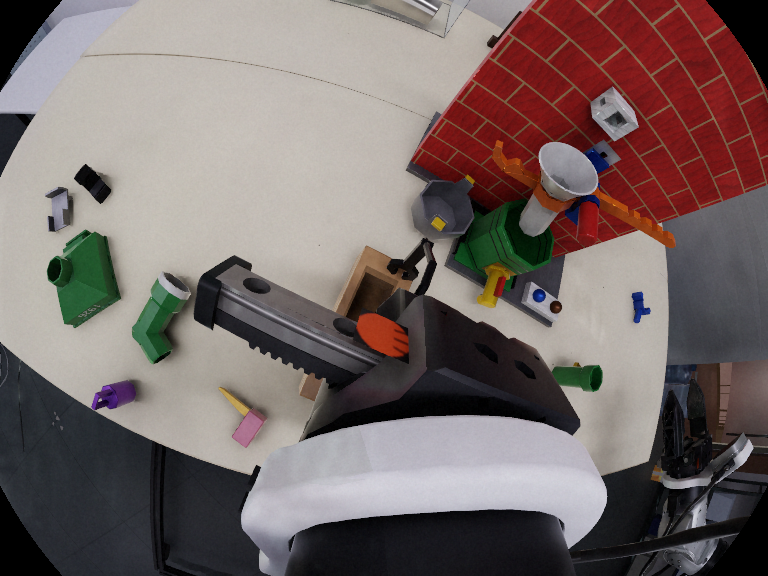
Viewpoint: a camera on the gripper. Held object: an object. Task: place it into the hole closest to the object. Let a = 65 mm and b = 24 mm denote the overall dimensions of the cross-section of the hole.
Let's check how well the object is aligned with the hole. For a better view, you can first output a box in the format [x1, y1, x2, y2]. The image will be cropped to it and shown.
[290, 240, 490, 440]
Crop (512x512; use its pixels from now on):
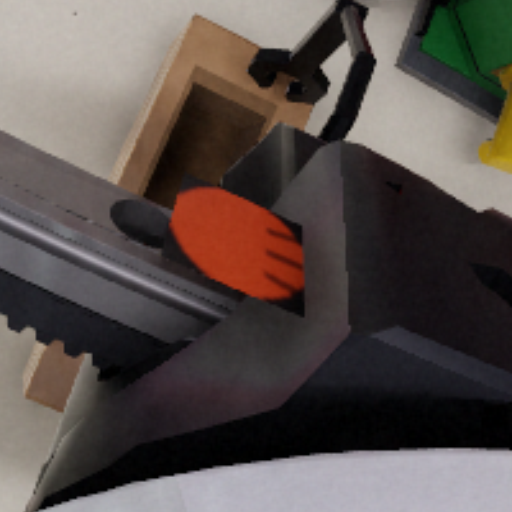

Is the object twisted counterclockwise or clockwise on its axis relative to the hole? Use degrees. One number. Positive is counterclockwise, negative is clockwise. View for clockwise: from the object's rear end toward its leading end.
-0.8

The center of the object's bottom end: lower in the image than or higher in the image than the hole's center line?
Higher

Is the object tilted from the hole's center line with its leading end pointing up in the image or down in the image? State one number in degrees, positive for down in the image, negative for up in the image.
6.6

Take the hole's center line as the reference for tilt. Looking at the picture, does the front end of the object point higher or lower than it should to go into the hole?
lower

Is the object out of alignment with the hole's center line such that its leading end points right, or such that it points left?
Right

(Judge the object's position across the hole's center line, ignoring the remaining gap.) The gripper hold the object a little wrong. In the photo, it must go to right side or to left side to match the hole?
Left side

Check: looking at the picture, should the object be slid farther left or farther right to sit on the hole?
Farther left

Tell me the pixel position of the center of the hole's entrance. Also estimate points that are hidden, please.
(186, 201)

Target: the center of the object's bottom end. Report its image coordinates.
(238, 180)

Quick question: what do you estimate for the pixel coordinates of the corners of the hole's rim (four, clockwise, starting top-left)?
(194, 81), (267, 117), (179, 325), (100, 291)

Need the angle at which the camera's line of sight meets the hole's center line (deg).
13.0°

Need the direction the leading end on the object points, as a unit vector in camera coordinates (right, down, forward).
[-0.25, 0.26, 0.93]

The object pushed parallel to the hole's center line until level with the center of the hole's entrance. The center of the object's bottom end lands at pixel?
(224, 184)
